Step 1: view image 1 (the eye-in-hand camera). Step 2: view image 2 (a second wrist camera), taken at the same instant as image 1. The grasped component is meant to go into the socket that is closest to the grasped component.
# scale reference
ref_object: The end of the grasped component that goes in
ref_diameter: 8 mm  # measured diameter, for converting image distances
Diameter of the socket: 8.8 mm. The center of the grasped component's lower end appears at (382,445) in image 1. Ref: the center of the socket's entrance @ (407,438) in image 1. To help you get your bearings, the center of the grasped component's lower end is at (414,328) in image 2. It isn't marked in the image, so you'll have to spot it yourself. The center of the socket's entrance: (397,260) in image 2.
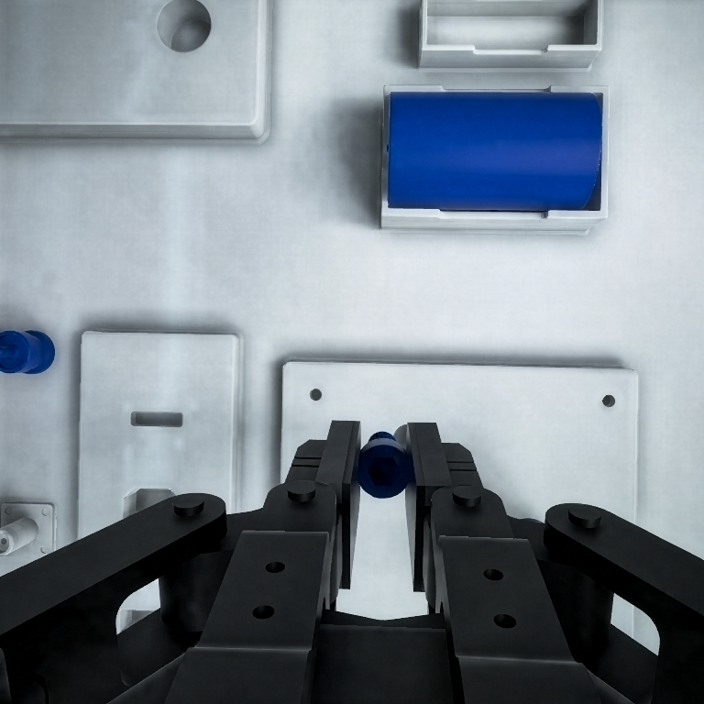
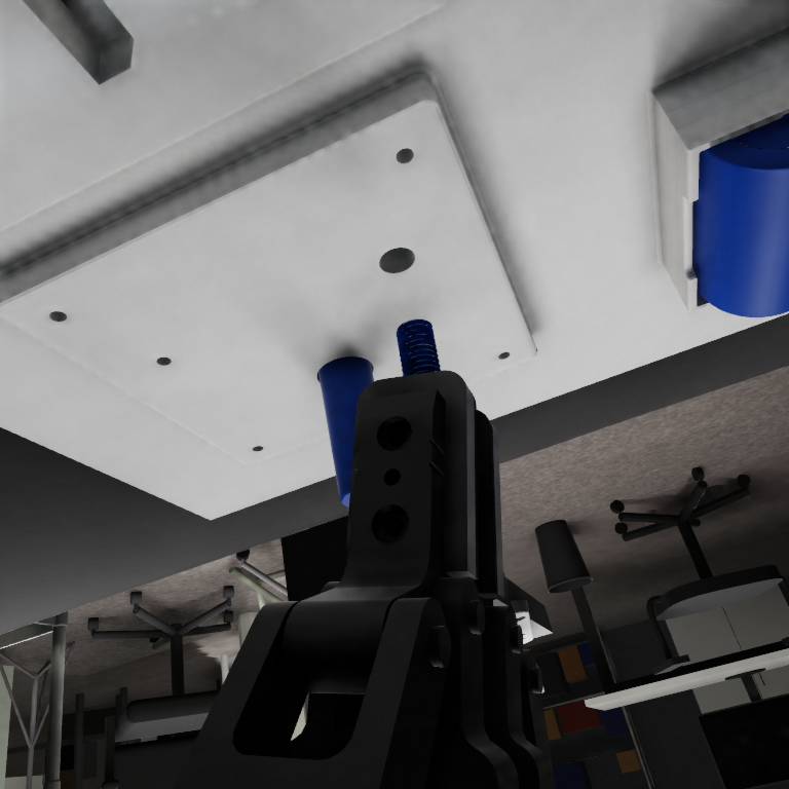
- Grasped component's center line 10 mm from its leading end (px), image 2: (420,367)

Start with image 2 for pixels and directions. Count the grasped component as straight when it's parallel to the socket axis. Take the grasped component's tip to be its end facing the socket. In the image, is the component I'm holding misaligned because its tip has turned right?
Yes

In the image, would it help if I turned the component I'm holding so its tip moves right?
No
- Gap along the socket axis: 26.6 mm
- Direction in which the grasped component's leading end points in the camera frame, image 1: [0.04, -0.07, 1.00]
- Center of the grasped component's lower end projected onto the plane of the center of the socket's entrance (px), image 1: (382,434)
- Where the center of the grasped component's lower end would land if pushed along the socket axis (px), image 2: (390,239)
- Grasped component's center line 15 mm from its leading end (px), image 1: (382,458)
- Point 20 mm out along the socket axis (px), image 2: (414,324)

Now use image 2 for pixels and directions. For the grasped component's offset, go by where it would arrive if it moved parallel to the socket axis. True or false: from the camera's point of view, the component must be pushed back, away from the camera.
True

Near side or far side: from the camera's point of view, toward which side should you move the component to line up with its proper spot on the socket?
Far side
